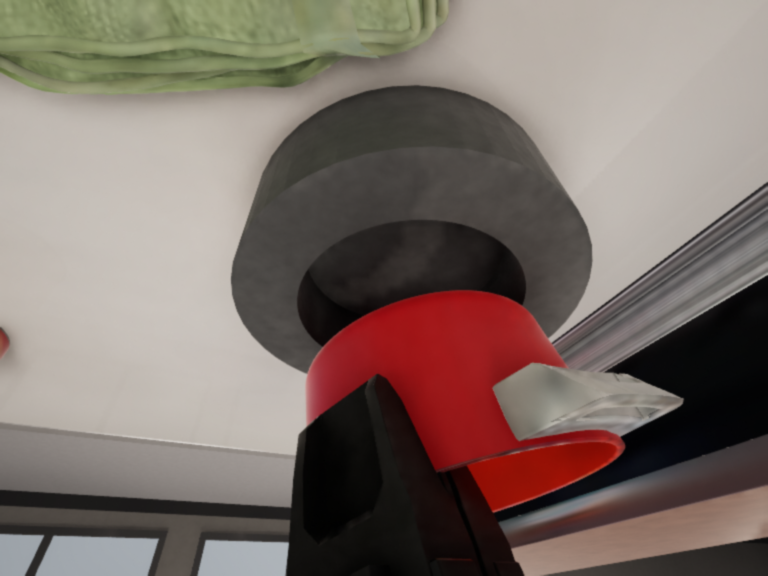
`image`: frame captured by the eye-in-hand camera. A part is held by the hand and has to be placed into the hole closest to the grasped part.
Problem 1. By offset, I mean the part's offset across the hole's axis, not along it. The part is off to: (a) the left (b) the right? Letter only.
b

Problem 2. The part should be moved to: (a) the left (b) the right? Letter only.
a

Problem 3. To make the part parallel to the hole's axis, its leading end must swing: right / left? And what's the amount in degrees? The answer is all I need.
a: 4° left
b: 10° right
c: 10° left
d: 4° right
b

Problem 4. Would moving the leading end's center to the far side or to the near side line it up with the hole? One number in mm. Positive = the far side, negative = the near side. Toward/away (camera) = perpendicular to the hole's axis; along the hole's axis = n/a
-4.5

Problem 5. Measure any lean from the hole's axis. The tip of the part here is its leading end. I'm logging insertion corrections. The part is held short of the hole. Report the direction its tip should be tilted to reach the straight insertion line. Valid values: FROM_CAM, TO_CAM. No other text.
FROM_CAM

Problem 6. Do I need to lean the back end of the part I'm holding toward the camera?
Yes.
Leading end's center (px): (419, 356)
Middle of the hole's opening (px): (410, 310)
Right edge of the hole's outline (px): (524, 297)
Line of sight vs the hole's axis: 51°
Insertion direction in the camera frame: [-0.04, -0.74, 0.67]
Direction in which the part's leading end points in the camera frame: [-0.21, -0.75, 0.62]

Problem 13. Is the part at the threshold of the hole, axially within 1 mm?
No
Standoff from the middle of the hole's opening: 17.5 mm
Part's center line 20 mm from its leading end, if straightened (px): (425, 409)
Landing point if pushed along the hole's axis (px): (414, 317)
